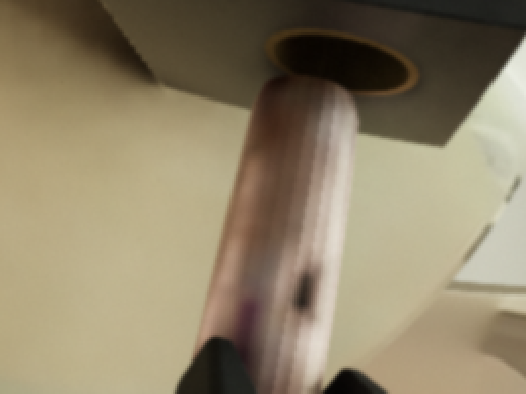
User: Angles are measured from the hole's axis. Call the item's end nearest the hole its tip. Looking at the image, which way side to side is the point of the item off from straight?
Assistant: Left
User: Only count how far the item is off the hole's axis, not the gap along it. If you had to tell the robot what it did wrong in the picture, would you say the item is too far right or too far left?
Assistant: I'd say it's too far left.
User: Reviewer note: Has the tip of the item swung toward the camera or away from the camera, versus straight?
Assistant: The tip has swung 8° away from the camera.
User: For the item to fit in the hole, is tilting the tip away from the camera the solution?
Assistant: No
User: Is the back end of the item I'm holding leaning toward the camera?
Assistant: Yes.
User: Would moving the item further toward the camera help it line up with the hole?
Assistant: Yes
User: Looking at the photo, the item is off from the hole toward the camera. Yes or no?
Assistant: No
